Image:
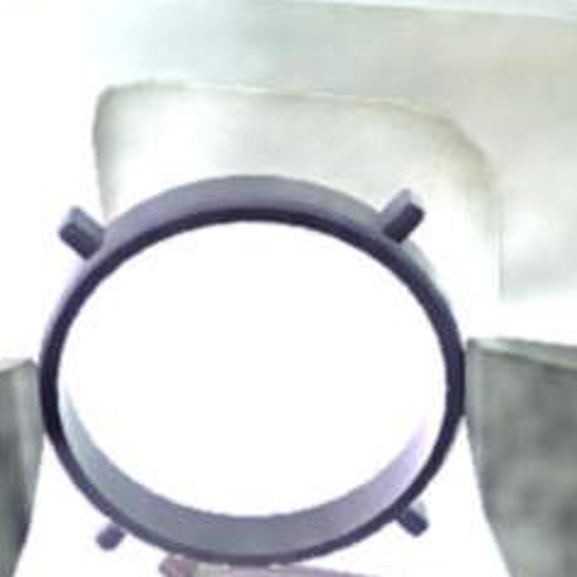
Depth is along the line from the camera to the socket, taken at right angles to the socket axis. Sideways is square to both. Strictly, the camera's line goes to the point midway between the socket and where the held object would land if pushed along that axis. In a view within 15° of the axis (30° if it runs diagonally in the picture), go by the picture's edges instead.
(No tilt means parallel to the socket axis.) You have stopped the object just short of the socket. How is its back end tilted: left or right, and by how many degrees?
Right, 14°
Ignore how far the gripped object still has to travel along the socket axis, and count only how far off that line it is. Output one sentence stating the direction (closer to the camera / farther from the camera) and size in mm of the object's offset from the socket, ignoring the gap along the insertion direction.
The object is 0.7 mm farther from the camera.
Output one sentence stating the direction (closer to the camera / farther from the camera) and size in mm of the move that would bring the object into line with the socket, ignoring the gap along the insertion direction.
Move it 0.7 mm closer to the camera.
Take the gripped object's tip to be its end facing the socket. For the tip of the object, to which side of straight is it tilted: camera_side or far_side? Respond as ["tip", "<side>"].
["tip", "far_side"]
